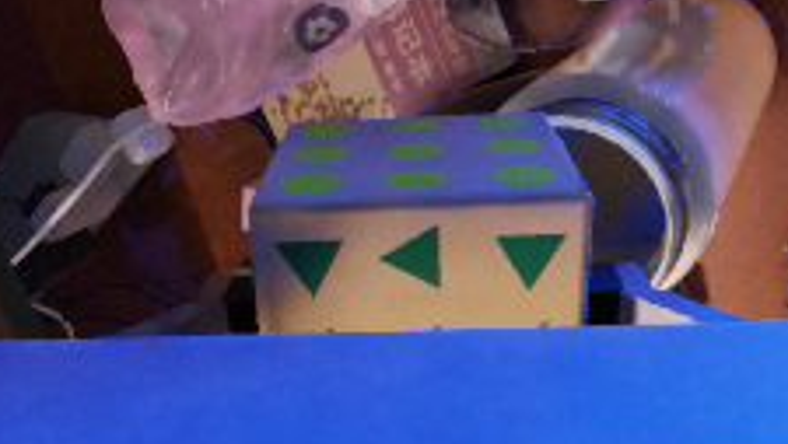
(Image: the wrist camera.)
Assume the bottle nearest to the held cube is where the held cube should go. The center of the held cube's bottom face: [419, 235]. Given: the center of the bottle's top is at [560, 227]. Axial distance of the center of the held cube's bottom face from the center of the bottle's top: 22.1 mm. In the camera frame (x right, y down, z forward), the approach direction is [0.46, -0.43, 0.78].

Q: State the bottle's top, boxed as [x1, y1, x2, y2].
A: [456, 119, 675, 326]
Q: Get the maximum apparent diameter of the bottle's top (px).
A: 224
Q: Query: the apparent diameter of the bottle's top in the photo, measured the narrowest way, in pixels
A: 202
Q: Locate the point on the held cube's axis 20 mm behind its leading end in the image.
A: [419, 269]
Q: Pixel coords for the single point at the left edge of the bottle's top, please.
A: [456, 208]
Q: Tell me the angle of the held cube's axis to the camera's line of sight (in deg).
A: 21
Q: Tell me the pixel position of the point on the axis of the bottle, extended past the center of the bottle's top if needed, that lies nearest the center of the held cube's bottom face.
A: [532, 262]
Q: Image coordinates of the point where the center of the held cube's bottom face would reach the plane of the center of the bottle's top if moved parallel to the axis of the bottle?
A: [454, 204]
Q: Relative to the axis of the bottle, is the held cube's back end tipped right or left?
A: right
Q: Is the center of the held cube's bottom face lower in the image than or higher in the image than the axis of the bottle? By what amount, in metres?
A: 0.0008 m higher
